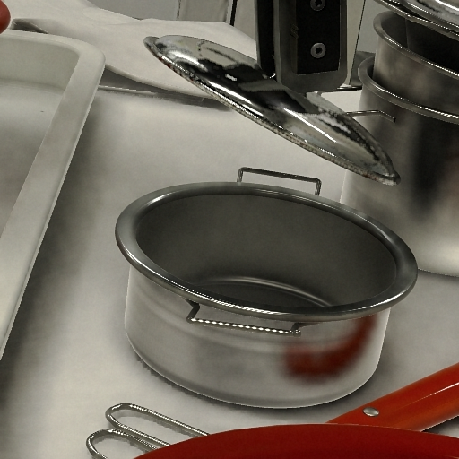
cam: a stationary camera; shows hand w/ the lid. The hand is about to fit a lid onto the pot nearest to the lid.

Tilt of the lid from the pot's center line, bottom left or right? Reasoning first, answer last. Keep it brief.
Bottom at (271, 113)
10 mm back along its center line: (286, 86)
If it were straight, that would be at (275, 84)
The difference has a component of 10.6 px right
At about 3.09 px/mm, that's 10.6 / 3.09 = 3.4 mm
Its top leans asin(3.4 / 10) = 20° that way, so its bottom points left
Answer: Left
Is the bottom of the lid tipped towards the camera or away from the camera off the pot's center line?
Towards
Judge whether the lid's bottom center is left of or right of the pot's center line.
Left
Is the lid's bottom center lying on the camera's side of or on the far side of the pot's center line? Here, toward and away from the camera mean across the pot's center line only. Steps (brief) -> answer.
Bottom at (271, 113), pot at (267, 239)
Gap along the axis ≈ 38.5 mm
Pushed straight on, it lands at (254, 220)
Its miss has a component of 17.0 px away from the camera
Scale that way ≈ 1.21 px/mm
Offset = 17.0 / 1.21 = 14.0 mm
Answer: Far side
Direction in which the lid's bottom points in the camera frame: [-0.48, 0.85, 0.21]
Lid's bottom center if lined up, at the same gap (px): (285, 129)
